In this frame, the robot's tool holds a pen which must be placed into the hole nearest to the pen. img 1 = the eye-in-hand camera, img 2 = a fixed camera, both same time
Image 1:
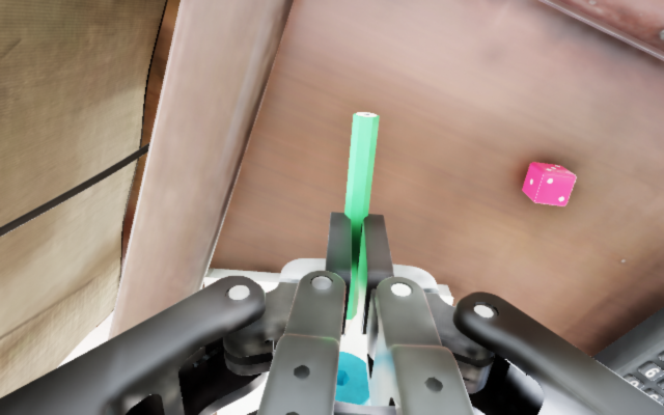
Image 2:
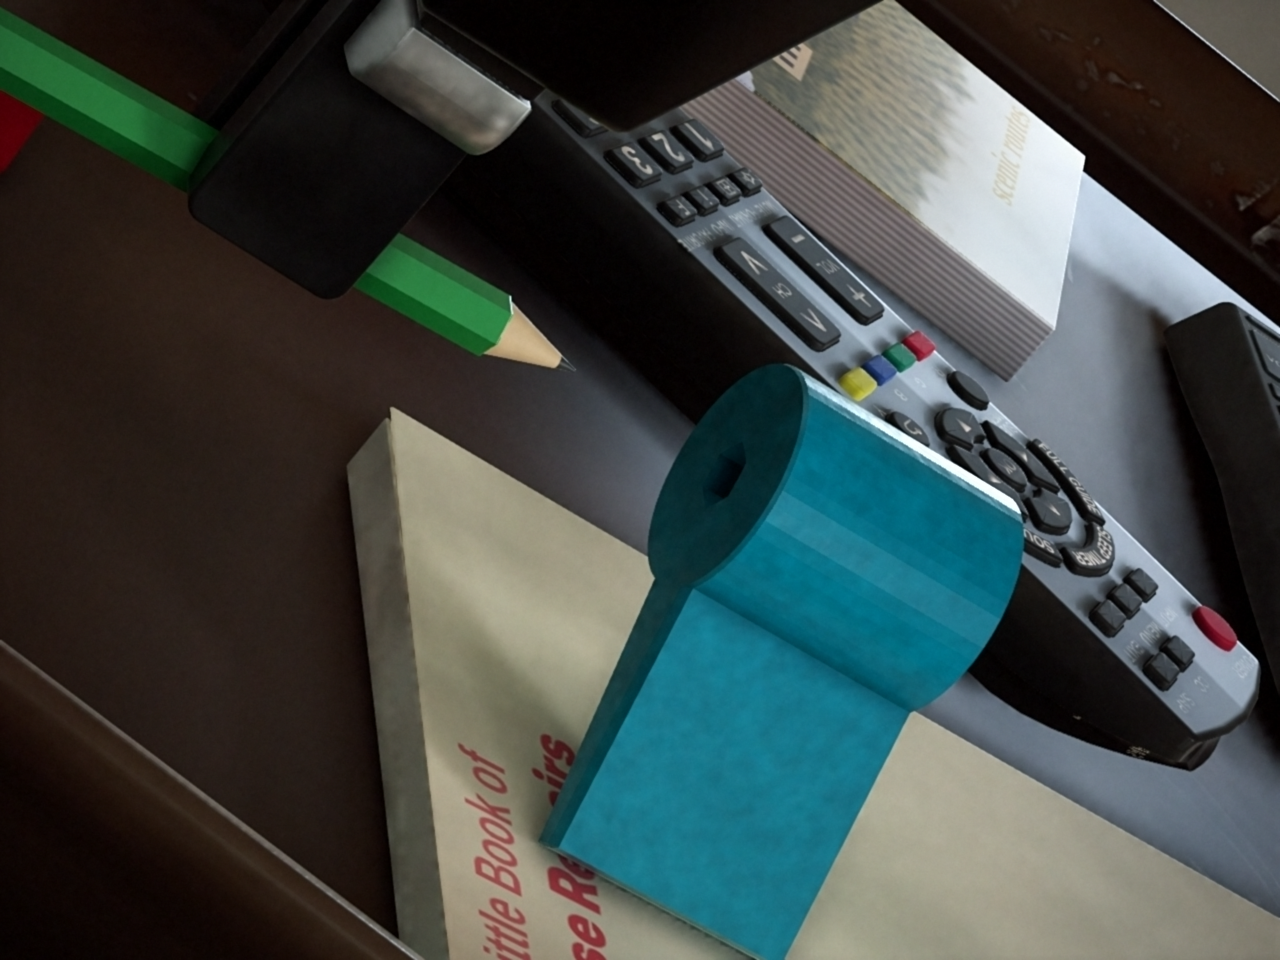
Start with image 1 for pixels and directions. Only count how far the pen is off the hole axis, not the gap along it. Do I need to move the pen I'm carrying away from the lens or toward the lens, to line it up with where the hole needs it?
I need to move it away from the lens.
